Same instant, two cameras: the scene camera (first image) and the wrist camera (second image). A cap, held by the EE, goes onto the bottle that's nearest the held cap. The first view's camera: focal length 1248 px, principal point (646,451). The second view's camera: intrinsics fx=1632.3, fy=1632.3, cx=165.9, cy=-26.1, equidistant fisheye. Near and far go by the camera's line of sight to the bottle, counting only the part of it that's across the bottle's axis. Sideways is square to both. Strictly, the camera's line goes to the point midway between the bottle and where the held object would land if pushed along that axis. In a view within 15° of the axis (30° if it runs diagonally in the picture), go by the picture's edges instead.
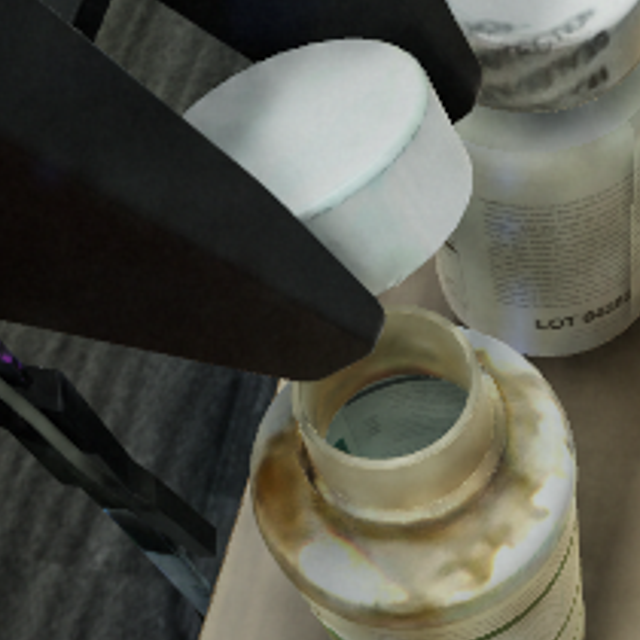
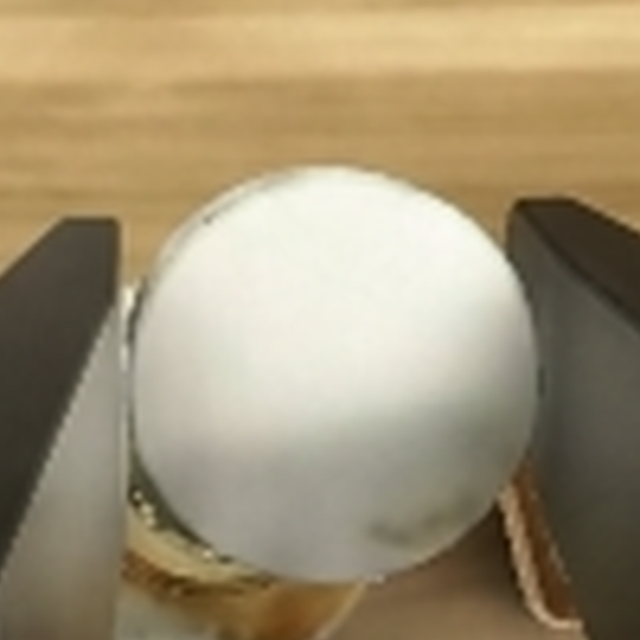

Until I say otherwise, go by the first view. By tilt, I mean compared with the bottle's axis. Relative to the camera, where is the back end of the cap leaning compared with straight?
Away from the camera

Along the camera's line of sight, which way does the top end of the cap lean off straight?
Away from the camera

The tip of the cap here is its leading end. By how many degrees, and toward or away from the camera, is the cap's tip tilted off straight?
18 degrees, toward the camera.

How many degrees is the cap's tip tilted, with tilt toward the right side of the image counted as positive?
10°

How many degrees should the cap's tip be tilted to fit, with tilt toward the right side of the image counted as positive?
-10°
